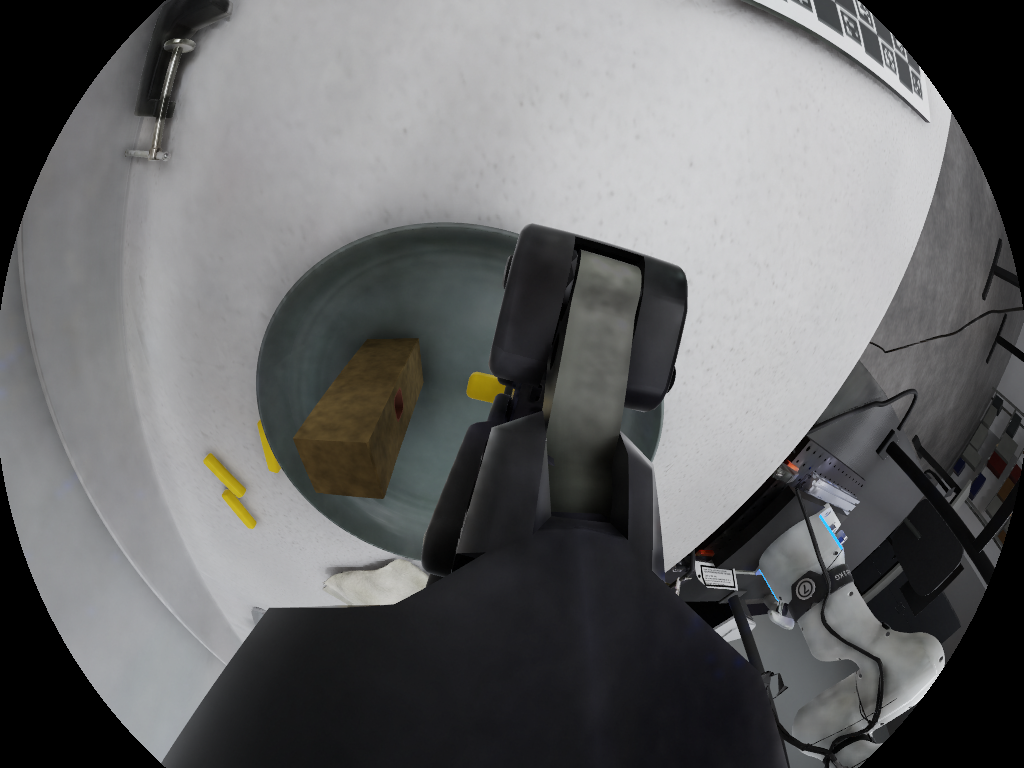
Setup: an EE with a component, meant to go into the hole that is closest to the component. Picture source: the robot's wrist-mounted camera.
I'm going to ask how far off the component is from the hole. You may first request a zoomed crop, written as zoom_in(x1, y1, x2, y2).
zoom_in(360, 270, 550, 460)
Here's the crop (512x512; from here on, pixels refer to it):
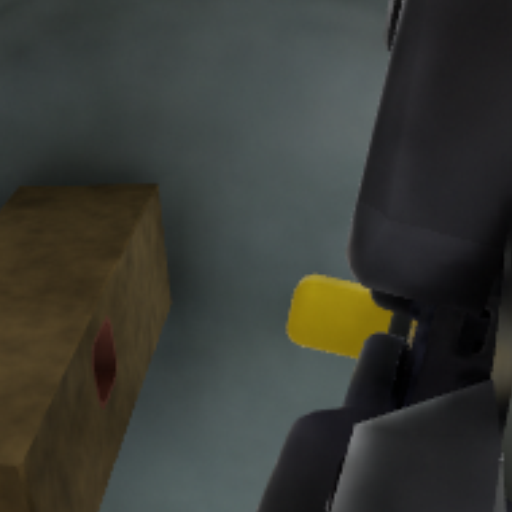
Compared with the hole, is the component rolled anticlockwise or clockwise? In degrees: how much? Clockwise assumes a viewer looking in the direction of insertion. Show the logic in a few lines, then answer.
Across its leading end, its midline runs from (286, 335) to (298, 275)
Matched to the hole, that would run from (287, 331) to (297, 278)
So it's rolled about 19° clockwise
Answer: 19° clockwise
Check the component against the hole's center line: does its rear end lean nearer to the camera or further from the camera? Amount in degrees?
1° further
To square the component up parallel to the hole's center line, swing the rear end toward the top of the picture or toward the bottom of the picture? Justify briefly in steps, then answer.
Leading end at (292, 305)
10 mm back along its center line: (351, 319)
If it were straight, that would be at (353, 305)
The difference has a component of 13.4 px toward the bottom of the picture
At about 6.14 px/mm, that's 13.4 / 6.14 = 2.2 mm
Its rear end leans asin(2.2 / 10) = 13° that way, so its leading end points toward the top of the picture
Answer: up
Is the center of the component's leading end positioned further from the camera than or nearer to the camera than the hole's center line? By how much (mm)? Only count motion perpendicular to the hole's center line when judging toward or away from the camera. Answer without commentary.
3.7 mm nearer
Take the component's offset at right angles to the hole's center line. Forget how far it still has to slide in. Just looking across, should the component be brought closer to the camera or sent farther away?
farther away
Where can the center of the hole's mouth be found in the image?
(105, 362)
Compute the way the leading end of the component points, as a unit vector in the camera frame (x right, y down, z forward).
[-0.97, -0.22, -0.04]
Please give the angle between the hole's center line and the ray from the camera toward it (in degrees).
74
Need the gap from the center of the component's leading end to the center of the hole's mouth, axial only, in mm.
32.7
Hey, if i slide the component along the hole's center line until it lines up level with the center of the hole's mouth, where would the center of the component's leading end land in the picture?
(99, 305)
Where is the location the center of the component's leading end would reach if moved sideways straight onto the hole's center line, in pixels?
(294, 364)
